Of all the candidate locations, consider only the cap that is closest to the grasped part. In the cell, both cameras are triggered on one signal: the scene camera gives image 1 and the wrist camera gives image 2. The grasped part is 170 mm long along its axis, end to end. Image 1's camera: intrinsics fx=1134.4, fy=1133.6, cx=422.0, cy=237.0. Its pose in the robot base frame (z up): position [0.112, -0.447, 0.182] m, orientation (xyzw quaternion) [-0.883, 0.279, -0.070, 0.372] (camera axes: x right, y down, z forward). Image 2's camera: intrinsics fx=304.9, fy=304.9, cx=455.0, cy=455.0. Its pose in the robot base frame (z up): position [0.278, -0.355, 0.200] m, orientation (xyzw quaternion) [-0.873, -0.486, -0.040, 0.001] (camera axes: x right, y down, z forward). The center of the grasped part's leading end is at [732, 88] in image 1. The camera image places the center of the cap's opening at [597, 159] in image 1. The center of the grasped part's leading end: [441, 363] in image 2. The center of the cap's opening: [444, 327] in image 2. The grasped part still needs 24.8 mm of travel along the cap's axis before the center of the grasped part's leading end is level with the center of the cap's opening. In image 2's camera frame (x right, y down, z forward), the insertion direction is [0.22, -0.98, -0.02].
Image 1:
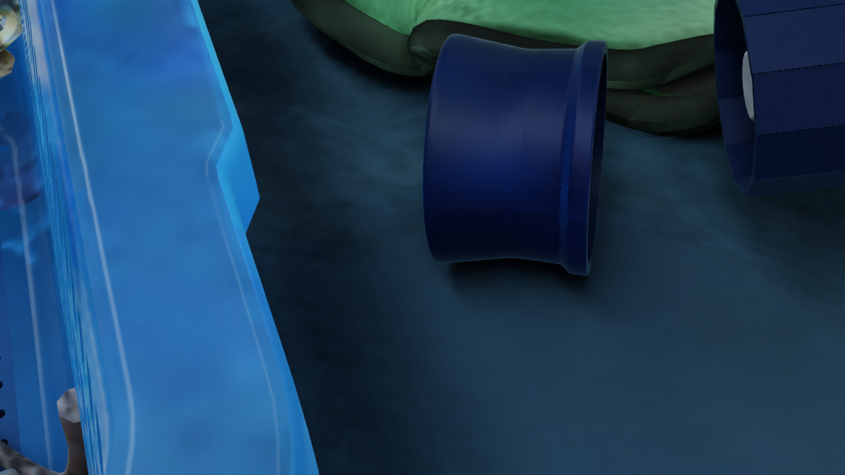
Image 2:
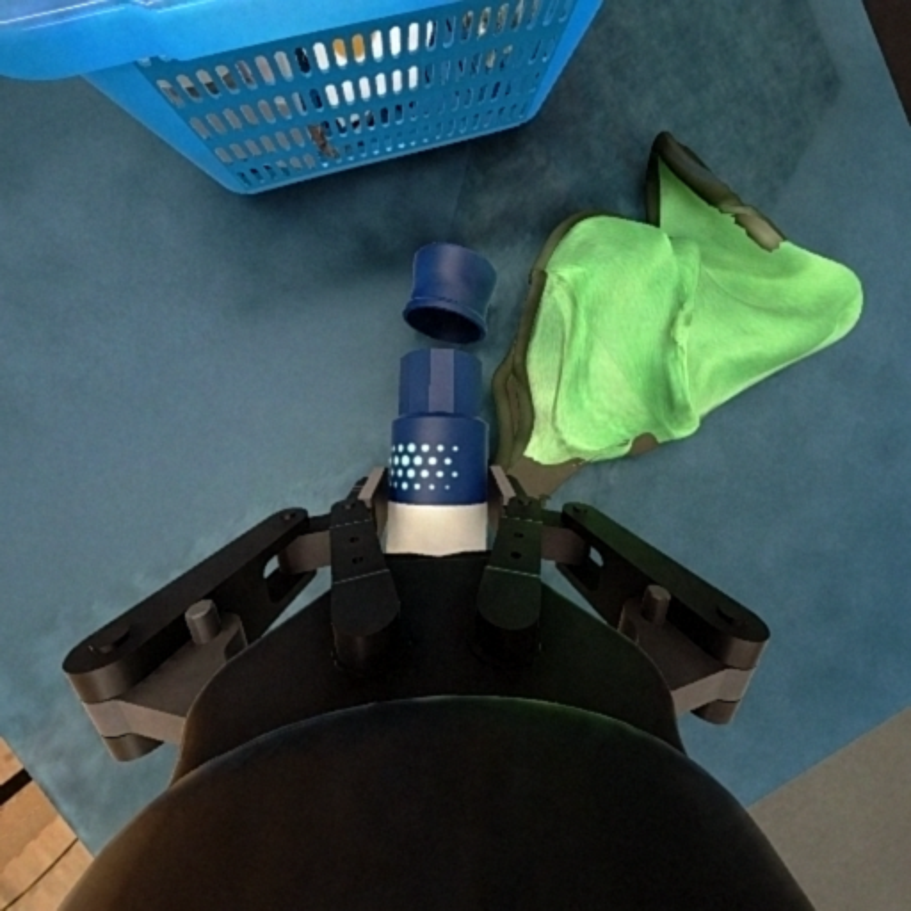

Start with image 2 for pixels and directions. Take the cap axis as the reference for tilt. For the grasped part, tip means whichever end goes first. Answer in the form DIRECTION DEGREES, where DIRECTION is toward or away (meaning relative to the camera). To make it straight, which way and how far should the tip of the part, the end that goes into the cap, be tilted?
toward 5
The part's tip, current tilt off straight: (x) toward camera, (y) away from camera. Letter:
y
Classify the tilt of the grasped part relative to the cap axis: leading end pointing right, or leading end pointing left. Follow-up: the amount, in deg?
Left, 11 degrees
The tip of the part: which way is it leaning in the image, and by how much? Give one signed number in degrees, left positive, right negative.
11°
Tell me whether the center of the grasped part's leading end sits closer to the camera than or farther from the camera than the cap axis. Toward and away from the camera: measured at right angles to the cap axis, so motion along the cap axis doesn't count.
Closer
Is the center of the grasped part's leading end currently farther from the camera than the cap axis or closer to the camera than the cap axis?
Closer
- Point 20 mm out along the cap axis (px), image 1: [698, 165]
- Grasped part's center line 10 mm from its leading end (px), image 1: [786, 81]
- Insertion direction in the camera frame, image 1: [-0.98, -0.08, 0.19]
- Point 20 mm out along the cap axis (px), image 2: [436, 362]
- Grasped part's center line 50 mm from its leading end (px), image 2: [438, 461]
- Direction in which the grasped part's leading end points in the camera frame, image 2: [0.02, -1.00, 0.04]
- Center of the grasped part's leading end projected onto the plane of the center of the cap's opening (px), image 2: [451, 315]
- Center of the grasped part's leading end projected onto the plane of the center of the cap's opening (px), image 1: [601, 81]
